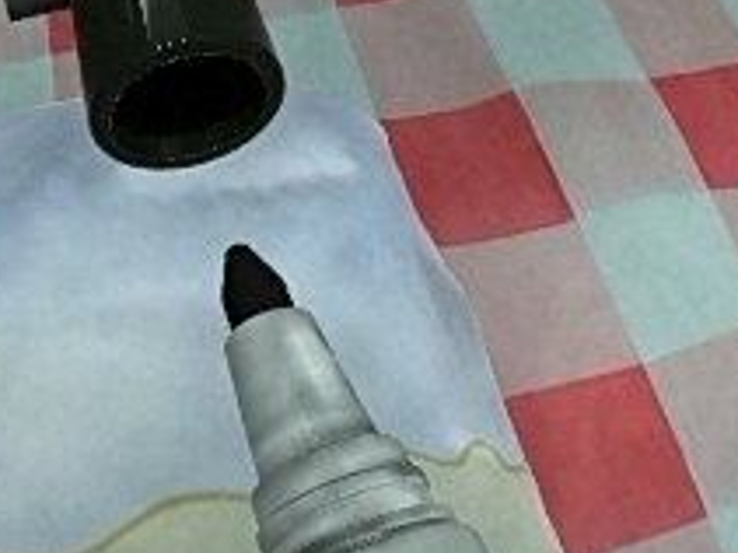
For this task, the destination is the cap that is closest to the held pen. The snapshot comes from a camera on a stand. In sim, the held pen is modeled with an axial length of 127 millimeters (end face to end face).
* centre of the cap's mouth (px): (189, 110)
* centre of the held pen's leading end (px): (236, 248)
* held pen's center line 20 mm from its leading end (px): (330, 484)
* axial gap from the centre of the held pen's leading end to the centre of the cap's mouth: 12 mm
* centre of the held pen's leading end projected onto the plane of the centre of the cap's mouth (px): (201, 131)

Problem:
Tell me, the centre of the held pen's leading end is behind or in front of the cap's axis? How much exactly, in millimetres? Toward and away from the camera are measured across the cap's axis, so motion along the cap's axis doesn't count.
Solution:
behind, 3 mm

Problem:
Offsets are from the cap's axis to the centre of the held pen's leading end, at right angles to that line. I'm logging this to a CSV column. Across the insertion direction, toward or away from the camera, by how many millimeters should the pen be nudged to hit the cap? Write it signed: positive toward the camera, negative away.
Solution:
3

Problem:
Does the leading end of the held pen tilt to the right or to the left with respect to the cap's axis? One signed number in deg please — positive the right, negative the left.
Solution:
-3.0

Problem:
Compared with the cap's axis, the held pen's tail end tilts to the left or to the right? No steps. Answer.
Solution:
right

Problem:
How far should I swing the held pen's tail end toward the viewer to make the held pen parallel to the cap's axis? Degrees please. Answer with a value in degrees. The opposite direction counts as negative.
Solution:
-0.7
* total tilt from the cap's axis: 3.1°
